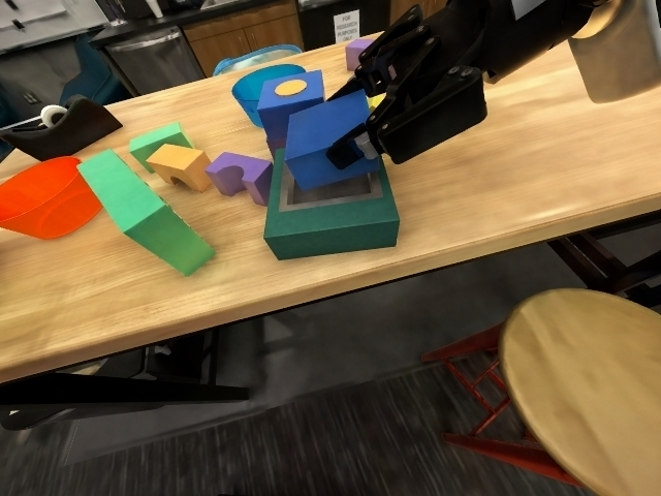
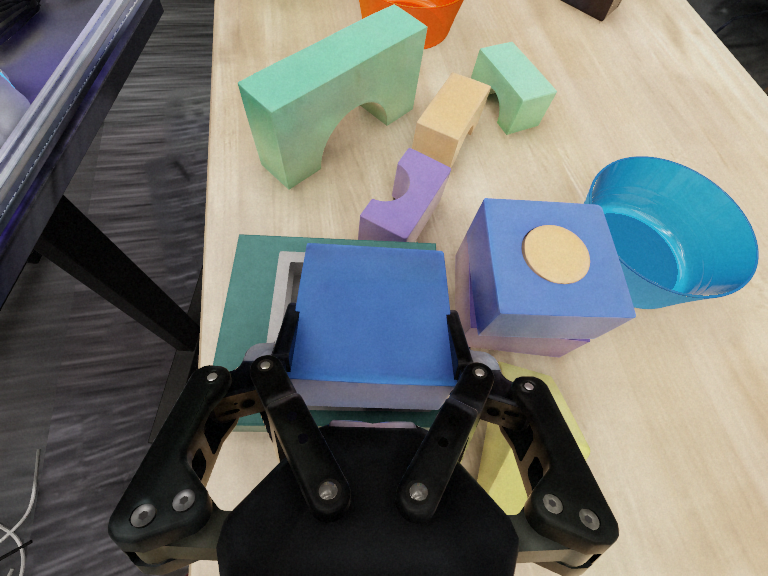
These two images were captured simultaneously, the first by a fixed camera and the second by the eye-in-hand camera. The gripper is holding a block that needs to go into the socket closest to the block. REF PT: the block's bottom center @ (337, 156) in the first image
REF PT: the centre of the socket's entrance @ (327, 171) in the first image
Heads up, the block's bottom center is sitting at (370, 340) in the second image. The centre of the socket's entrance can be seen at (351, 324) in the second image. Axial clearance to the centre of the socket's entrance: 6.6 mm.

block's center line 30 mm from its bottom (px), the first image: (328, 129)
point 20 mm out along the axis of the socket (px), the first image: (324, 153)
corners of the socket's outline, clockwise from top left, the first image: (290, 153), (363, 141), (374, 192), (286, 205)
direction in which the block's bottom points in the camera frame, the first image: [0.31, 0.51, 0.80]
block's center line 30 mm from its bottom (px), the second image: (373, 313)
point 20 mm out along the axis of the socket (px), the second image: (351, 312)
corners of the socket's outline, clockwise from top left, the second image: (289, 261), (415, 266), (420, 397), (273, 395)
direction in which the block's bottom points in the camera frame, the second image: [-0.08, 0.57, 0.82]
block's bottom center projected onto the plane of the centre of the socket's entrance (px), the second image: (369, 344)
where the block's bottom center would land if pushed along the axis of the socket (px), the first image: (338, 162)

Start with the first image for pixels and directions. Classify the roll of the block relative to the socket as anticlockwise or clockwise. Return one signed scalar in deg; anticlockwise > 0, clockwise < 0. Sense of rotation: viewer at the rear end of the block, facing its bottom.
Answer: -1

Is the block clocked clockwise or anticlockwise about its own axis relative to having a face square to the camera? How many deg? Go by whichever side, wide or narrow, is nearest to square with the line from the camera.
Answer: clockwise, 9°

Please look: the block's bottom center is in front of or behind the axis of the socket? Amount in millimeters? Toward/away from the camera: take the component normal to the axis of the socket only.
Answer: behind, 10.8 mm

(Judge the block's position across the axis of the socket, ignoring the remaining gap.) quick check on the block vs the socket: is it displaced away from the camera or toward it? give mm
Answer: away from the camera, 10.8 mm

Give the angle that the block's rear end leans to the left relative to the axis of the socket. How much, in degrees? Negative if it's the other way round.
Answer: 10

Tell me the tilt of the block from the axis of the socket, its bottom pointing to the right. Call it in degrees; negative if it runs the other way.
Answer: 10

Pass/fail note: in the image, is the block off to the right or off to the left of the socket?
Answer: Off to the right

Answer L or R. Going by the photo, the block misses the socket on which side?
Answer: R
